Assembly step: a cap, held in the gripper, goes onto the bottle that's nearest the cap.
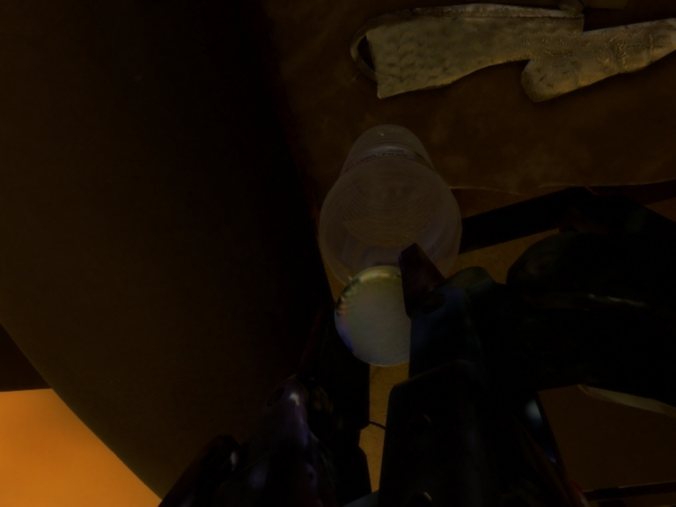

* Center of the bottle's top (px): (390, 284)
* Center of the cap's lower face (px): (385, 310)
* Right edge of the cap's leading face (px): (433, 312)
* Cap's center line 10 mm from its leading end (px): (381, 320)
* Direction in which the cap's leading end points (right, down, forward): [0.26, -0.15, 0.95]
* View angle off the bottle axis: 32°
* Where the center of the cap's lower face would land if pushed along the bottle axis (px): (385, 285)
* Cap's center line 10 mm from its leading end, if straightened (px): (386, 330)
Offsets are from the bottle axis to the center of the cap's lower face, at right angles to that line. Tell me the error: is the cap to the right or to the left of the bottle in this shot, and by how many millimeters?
To the left, 1.7 millimeters
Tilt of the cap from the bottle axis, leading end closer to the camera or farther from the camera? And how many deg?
Farther, 18°
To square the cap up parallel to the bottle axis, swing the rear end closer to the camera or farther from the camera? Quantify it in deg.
Farther, 18°
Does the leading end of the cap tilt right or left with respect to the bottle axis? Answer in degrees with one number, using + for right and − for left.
8
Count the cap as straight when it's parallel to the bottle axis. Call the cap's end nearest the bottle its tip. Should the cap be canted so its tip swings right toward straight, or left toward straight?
Left
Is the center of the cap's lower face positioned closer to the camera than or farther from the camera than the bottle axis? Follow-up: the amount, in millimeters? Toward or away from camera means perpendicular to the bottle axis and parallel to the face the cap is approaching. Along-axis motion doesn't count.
Farther, 0.3 mm
